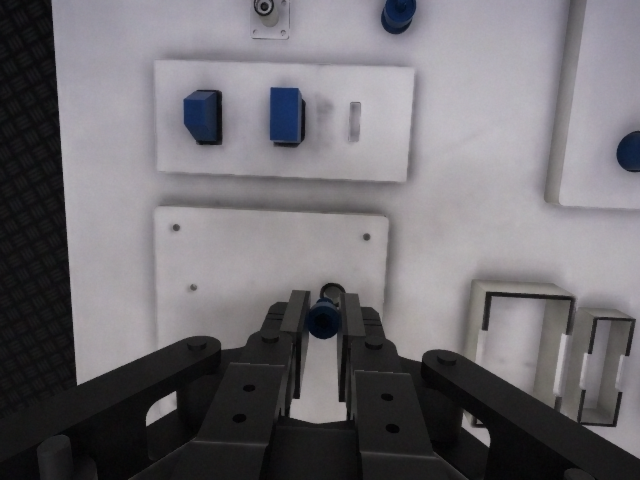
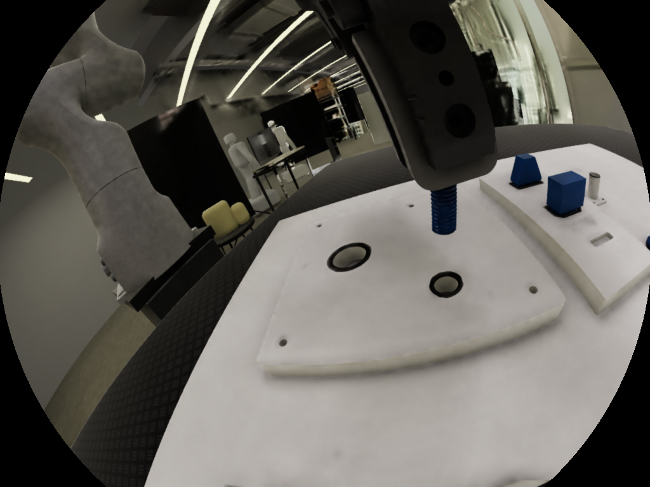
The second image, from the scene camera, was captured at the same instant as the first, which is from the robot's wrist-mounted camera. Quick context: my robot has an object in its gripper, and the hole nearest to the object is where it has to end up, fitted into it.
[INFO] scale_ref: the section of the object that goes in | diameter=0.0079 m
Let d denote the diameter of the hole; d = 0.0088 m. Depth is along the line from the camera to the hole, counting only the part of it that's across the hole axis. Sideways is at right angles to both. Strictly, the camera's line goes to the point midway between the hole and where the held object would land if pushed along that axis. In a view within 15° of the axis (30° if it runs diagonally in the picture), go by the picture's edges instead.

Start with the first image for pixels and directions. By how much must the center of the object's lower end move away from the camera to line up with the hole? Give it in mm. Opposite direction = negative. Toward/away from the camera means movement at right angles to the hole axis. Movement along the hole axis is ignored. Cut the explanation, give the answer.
1.5
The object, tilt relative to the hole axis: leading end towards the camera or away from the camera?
away
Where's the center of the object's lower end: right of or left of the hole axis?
left
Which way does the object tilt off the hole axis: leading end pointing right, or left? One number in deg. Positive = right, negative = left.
-1
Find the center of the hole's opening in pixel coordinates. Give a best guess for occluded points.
(332, 295)
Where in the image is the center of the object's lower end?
(324, 306)
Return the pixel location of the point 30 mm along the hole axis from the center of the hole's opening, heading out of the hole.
(331, 317)
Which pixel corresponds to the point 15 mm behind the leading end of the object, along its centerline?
(324, 314)
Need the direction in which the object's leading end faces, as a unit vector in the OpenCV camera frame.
[0.03, -0.06, 1.00]
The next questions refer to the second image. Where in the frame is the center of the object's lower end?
(444, 228)
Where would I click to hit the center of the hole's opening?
(446, 283)
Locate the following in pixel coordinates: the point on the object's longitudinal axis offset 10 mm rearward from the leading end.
(443, 198)
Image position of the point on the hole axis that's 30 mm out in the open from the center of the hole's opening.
(438, 207)
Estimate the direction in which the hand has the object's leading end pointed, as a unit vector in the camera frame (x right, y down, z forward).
[0.26, 0.82, 0.51]
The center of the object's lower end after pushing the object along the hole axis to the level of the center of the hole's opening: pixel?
(447, 276)
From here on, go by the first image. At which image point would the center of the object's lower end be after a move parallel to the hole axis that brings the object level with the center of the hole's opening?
(326, 291)
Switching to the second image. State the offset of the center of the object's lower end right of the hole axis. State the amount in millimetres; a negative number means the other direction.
0.7
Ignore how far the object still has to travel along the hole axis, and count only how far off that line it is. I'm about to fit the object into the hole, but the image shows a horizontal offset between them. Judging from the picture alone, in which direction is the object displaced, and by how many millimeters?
Right, 0.7 mm.
